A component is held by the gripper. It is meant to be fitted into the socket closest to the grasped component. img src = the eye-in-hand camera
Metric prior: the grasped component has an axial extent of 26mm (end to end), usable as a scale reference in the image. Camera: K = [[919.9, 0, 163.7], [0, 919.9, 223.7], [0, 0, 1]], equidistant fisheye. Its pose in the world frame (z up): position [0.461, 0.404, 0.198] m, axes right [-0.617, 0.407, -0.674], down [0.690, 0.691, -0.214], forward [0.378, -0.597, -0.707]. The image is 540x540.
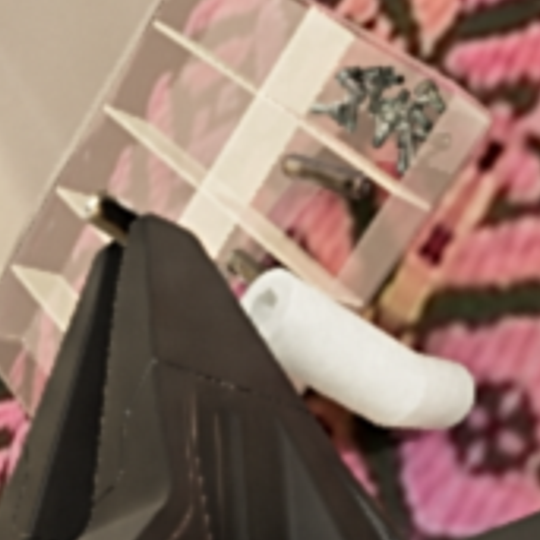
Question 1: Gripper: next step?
Shift the component 3.4 mm away from the viewer. Then guide it straight in.

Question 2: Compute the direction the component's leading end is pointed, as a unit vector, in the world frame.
[0.01, 0.43, -0.90]

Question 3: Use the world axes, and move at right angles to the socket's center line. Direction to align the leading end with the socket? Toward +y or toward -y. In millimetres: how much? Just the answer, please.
2.8 mm -y

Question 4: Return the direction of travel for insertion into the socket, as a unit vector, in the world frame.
[0.00, 0.42, -0.91]

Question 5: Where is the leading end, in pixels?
(218, 282)

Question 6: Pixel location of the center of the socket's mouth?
(262, 308)

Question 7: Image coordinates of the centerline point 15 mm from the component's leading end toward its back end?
(147, 238)

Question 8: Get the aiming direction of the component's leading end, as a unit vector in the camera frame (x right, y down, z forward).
[0.78, 0.50, 0.38]

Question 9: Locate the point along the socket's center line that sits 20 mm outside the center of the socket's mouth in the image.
(174, 254)

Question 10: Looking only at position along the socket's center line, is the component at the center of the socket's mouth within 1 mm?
No

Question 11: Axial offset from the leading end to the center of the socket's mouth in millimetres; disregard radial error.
12.1 mm

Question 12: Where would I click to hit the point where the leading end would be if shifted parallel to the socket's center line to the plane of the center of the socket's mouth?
(270, 313)
